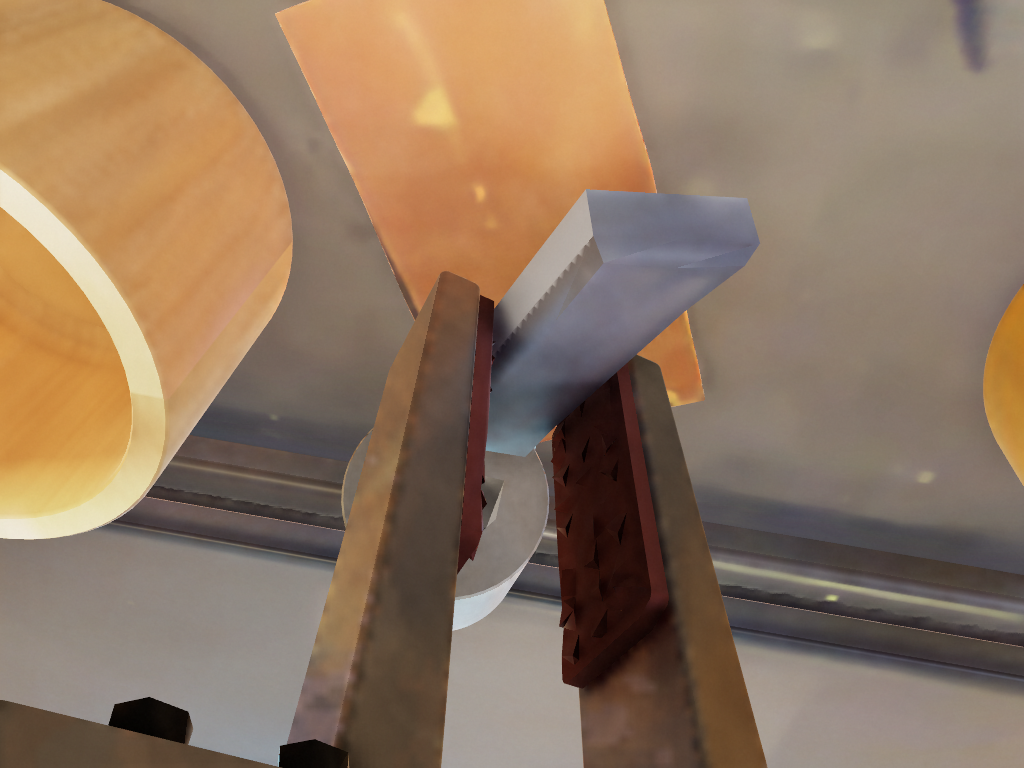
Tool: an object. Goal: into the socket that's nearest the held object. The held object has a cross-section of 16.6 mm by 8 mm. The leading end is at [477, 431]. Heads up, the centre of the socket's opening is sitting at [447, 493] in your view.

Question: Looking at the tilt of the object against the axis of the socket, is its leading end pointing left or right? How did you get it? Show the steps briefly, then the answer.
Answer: Leading end at [477, 431]
50 mm back along its center line: [676, 222]
If it were straight, that would be at [525, 230]
The difference has a component of 151.6 px right
At about 10.38 px/mm, that's 151.6 / 10.38 = 14.6 mm
Its tail end leans asin(14.6 / 50) = 17° that way, so its leading end points left
Final answer: left

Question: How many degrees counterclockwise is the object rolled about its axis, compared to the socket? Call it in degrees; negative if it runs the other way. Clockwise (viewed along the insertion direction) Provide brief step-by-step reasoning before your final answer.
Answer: Across its leading end, its midline runs from [424, 424] to [526, 437]
Matched to the socket, that would run from [426, 411] to [526, 450]
So it's rolled about 15° counterclockwise
Final answer: +15

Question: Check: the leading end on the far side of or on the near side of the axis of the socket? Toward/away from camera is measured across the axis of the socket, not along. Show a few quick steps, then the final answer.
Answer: Leading end at [477, 431], socket at [447, 493]
Gap along the axis ≈ 20.1 mm
Pushed straight in, it lands at [466, 474]
Its miss has a component of 22.5 px to the far side
Scale that way ≈ 5.61 px/mm
Offset = 22.5 / 5.61 = 4.0 mm
Final answer: far side

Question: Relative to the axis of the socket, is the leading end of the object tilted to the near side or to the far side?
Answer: near side

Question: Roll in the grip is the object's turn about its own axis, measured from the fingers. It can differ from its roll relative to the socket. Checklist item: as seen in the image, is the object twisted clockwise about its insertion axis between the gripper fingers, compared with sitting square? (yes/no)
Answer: No

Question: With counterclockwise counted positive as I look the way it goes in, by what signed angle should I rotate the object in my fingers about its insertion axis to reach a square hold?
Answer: -15°
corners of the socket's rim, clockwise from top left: [403, 456], [504, 480], [492, 532], [388, 507]
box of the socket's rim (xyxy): [388, 456, 504, 532]
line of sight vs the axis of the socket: 18 degrees
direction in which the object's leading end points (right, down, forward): [-0.43, 0.46, 0.77]
